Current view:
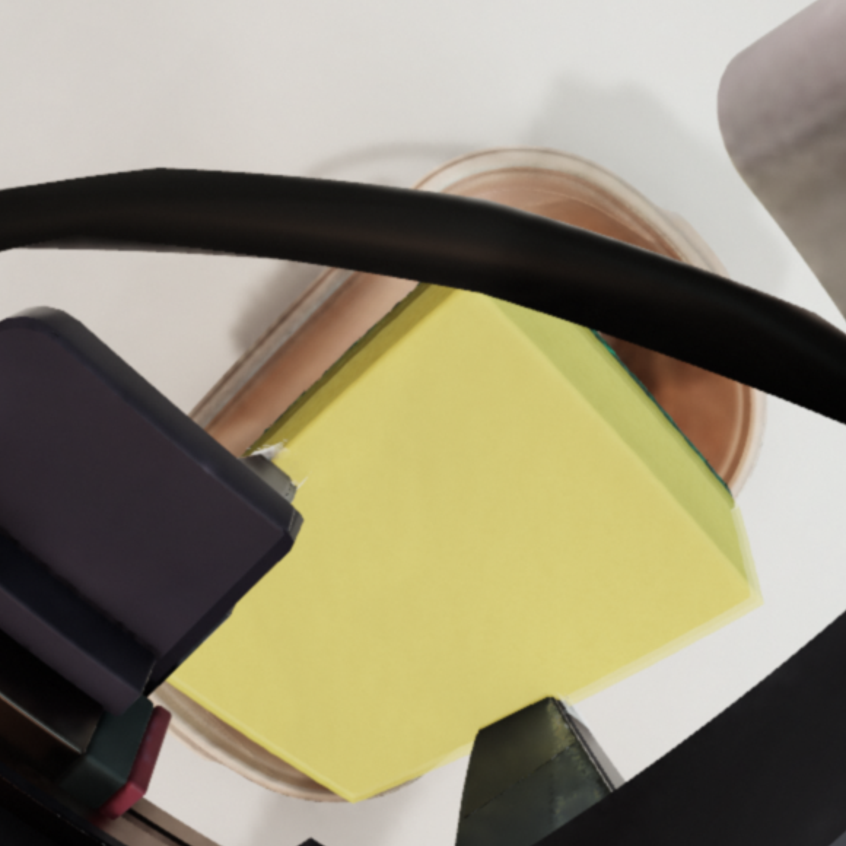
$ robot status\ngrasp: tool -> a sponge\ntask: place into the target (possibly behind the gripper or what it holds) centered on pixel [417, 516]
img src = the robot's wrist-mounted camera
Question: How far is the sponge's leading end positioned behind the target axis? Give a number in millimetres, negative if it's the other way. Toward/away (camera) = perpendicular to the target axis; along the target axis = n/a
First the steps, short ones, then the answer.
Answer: Leading end at (420, 511), target at (417, 516)
Gap along the axis ≈ 29.2 mm
Pushed straight in, it lands at (417, 474)
Its miss has a component of 42.0 px toward the viewer
Scale that way ≈ 3.97 px/mm
Offset = 42.0 / 3.97 = 10.6 mm
=> -10.6

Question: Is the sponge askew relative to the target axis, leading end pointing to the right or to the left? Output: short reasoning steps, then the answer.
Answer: Leading end at (420, 511)
30 mm back along its center line: (392, 615)
If it were straight, that would be at (423, 567)
The difference has a component of 34.0 px to the left
At about 5.91 px/mm, that's 34.0 / 5.91 = 5.8 mm
Its rear end leans asin(5.8 / 30) = 11° that way, so its leading end points to the right
=> Right

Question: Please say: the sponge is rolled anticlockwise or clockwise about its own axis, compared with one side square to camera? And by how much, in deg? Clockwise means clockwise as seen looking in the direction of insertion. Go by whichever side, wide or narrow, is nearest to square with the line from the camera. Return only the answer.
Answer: Clockwise, 32 deg

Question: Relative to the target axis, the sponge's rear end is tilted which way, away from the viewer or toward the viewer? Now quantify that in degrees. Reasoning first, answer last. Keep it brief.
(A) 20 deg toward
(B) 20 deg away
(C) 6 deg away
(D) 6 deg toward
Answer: If it were straight, the sponge would be seen about 18° from end-on
It's seen about 38° from end-on
Its rear end leans 38 - 18 = 20° away from the viewer, so its leading end points toward the viewer
=> B

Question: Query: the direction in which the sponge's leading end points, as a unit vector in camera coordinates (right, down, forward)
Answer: [0.14, -0.59, 0.79]

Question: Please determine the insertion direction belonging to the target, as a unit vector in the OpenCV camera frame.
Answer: [-0.04, -0.30, 0.95]

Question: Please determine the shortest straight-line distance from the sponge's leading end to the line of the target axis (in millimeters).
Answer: 10.6 mm
